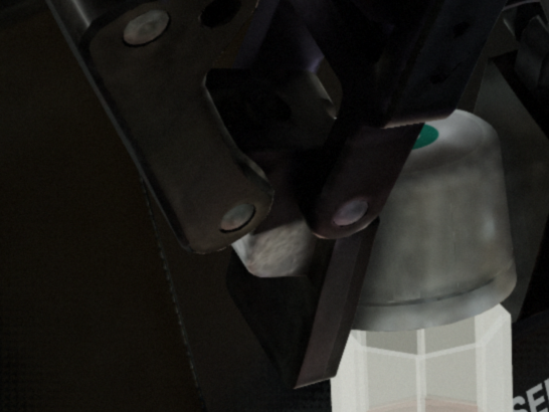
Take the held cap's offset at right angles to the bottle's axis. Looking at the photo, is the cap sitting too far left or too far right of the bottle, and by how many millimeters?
Too far left, 2 mm
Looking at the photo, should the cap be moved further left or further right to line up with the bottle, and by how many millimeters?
Further right, 2 mm
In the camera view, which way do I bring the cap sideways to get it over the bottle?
To the right
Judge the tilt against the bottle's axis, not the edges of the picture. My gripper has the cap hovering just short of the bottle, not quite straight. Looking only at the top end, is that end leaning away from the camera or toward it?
Away from the camera.
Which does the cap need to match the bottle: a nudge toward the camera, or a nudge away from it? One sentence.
It needs a nudge toward the camera.
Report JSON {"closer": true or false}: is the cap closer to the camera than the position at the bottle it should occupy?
{"closer": false}
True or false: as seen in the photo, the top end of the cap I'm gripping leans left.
True
